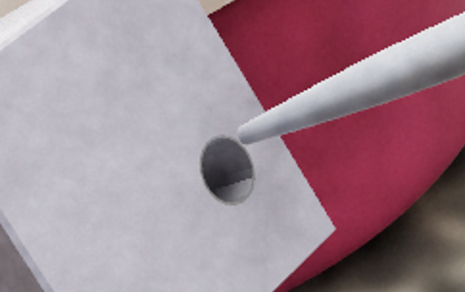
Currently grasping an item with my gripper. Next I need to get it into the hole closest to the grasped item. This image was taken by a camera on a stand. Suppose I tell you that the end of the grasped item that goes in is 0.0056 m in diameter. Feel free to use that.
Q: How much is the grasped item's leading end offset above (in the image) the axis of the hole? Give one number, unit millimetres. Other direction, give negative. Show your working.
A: Leading end at (244, 135), hole at (227, 170)
Gap along the axis ≈ 2.9 mm
Pushed straight in, it lands at (228, 141)
Its miss has a component of 27.2 px up in the image
Scale that way ≈ 8.38 px/mm
Offset = 27.2 / 8.38 = 3.2 mm
So: 3.2
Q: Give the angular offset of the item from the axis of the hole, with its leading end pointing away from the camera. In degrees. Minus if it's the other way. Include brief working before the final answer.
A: If it were straight, the item would be seen about 46° from end-on
It's seen about 47° from end-on
Its rear end leans 47 - 46 = 1° farther from the camera, so its leading end points closer to the camera
So: -1
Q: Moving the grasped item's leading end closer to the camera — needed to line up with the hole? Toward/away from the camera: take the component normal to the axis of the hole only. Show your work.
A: Leading end at (244, 135), hole at (227, 170)
Gap along the axis ≈ 2.9 mm
Pushed straight in, it lands at (228, 141)
Its miss has a component of 9.6 px farther from the camera
Scale that way ≈ 6.22 px/mm
Offset = 9.6 / 6.22 = 1.5 mm
So: Yes
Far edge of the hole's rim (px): (250, 162)
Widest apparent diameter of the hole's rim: 66 px
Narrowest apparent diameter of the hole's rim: 49 px
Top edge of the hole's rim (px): (217, 138)
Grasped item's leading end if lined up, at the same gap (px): (244, 164)
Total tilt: 3°
